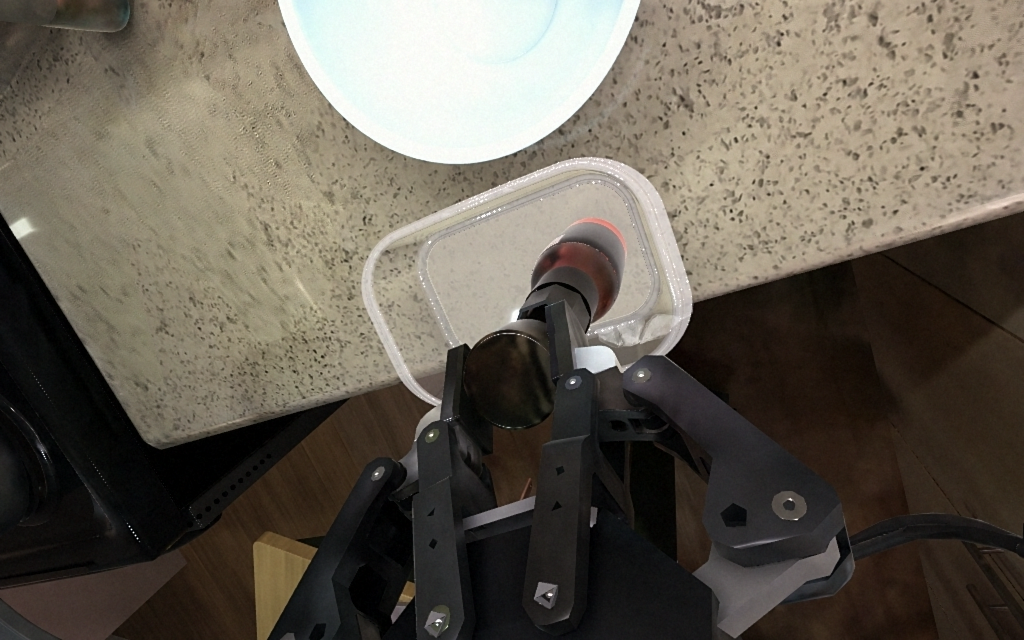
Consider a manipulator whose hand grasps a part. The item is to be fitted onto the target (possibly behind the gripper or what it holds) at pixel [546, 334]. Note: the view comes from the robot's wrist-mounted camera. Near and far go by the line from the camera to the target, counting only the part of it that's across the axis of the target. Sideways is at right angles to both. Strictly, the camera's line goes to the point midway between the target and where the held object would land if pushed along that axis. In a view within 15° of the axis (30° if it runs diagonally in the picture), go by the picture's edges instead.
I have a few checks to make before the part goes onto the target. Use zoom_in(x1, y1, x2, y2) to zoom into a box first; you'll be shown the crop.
zoom_in(440, 300, 610, 470)
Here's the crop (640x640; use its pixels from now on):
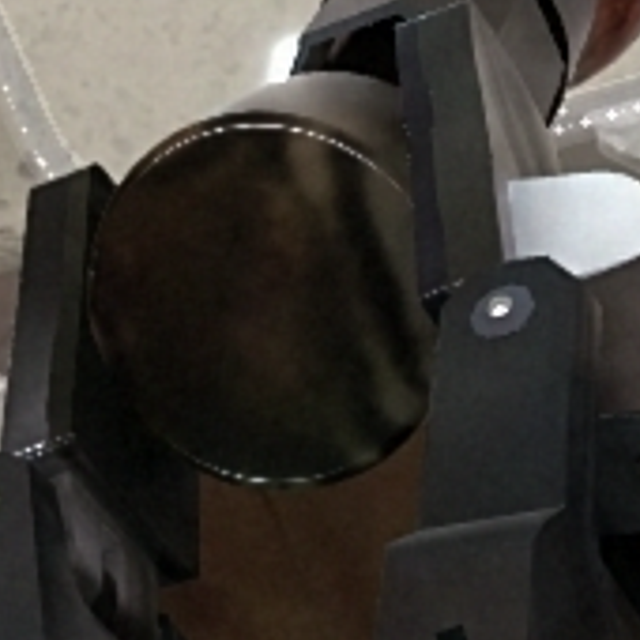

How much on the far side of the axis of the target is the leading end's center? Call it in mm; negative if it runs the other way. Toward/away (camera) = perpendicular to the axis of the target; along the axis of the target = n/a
5.9

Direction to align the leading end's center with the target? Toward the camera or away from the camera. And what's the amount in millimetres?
toward, 5.9 mm

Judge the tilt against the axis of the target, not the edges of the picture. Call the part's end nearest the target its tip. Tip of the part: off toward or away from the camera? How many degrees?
Away, 11°

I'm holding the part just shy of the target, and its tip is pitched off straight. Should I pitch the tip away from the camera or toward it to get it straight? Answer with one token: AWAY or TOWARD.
TOWARD

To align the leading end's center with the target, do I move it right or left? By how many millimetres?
right, 0.2 mm

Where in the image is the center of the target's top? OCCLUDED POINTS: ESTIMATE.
[400, 131]

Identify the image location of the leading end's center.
[335, 244]

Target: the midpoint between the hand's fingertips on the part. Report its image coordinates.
[297, 159]

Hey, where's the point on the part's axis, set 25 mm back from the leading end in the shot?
[268, 306]

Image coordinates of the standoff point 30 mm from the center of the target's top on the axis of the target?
[333, 252]

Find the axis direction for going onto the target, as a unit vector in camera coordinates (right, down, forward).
[0.26, -0.34, 0.90]

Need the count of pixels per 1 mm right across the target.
9.6

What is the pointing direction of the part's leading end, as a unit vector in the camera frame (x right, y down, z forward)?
[0.26, -0.13, 0.96]

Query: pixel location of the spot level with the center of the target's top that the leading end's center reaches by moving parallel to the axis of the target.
[374, 174]

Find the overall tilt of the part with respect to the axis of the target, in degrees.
12°
